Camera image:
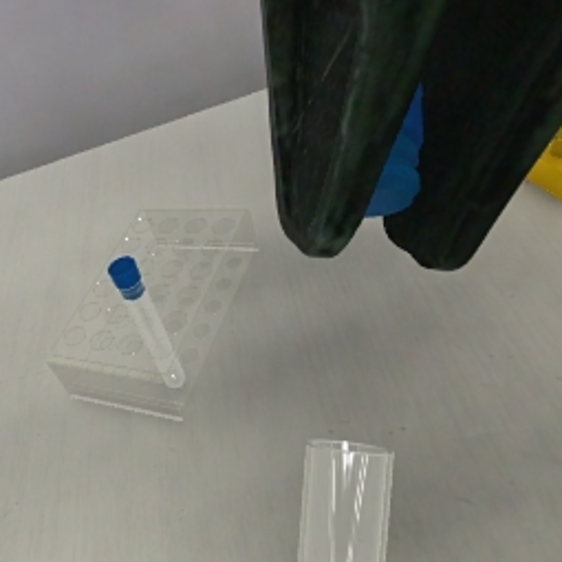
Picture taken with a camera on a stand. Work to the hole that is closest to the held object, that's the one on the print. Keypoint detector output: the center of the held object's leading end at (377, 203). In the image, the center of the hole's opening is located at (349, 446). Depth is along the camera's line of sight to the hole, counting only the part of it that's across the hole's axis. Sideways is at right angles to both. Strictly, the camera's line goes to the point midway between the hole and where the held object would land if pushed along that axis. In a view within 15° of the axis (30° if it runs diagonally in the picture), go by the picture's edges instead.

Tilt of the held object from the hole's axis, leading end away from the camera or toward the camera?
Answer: Toward

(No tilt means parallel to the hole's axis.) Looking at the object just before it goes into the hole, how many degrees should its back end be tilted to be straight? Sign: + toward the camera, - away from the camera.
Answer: +8°
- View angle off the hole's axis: 83°
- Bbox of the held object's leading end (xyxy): [336, 185, 420, 219]
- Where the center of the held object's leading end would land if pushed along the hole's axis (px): (358, 449)

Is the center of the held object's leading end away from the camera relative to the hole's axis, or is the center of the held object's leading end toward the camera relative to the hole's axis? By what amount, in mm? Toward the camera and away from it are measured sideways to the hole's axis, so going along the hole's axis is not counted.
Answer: Hard to tell from this view: probably between 9.0 mm toward and 4.0 mm away. A closer look or another angle would help.
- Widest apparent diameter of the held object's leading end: 84 px
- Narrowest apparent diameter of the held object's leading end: 32 px
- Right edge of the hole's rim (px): (391, 451)
